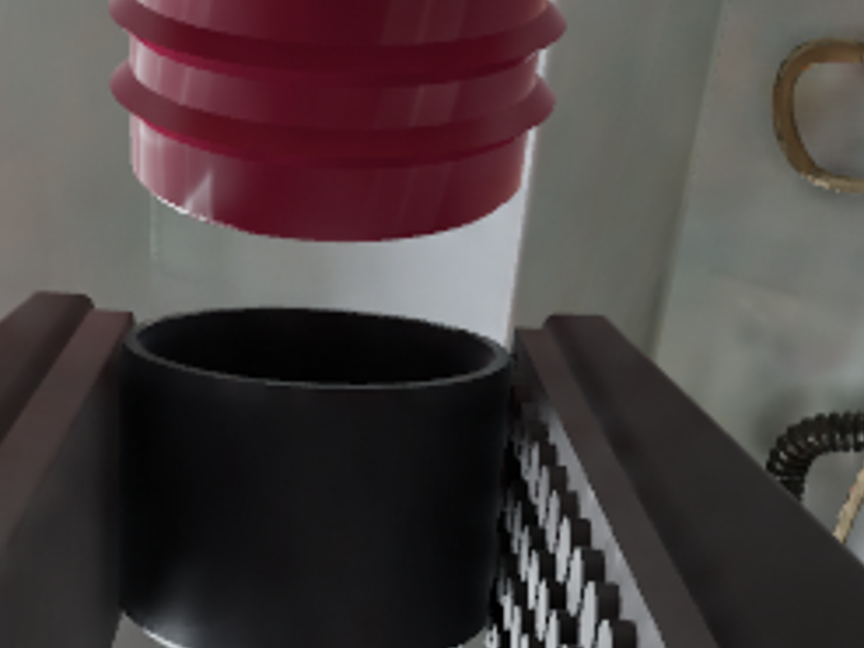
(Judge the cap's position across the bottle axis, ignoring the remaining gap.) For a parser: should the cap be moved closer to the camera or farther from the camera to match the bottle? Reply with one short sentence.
It should be moved closer to the camera.
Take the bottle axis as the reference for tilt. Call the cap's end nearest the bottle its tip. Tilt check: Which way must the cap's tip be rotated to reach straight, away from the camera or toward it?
The tip must be rotated 13.2° toward the camera.
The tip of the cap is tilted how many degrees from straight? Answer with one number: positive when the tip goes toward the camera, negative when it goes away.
-13.2°
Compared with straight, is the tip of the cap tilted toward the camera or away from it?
The tip is tilted 13.2° away from the camera.
